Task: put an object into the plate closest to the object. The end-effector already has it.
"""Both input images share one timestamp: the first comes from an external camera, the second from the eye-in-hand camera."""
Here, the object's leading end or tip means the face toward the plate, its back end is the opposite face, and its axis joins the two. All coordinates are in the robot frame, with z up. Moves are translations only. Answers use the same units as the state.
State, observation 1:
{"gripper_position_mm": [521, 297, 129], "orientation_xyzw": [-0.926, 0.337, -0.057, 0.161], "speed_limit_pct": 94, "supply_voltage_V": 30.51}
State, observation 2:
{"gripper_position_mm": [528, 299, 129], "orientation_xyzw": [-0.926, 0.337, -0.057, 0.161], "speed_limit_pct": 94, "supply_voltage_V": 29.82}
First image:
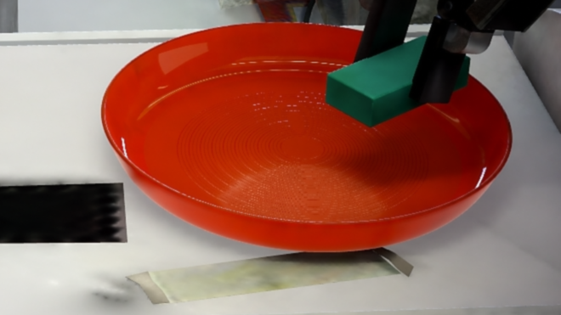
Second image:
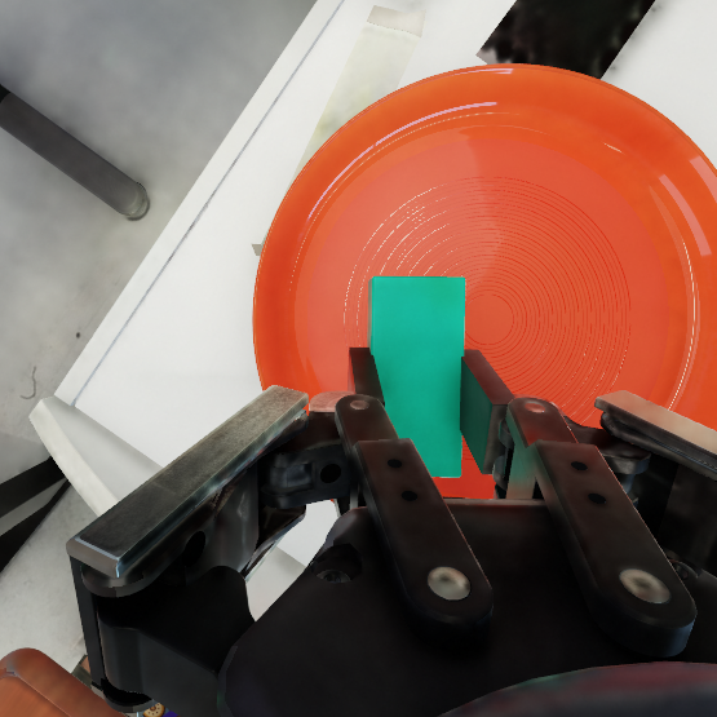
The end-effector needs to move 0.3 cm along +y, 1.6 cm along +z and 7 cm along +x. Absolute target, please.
[598, 302, 145]
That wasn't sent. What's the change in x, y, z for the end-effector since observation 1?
[7, 2, 0]
